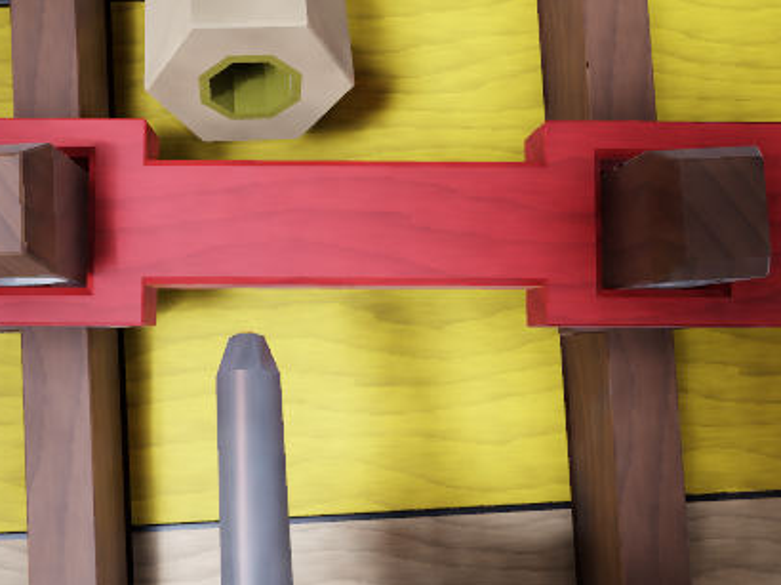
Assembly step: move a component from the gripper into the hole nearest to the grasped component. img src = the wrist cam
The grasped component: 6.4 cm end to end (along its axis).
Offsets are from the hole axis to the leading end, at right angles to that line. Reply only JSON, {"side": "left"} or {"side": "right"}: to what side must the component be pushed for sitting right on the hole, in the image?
{"side": "right"}
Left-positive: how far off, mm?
2.0 mm
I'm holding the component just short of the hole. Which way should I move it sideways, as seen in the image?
Right.
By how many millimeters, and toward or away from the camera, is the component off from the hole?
3.0 mm toward the camera.
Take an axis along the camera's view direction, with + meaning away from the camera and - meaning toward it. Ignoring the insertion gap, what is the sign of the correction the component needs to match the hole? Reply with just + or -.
+
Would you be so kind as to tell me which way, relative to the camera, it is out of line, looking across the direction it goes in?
Toward the camera
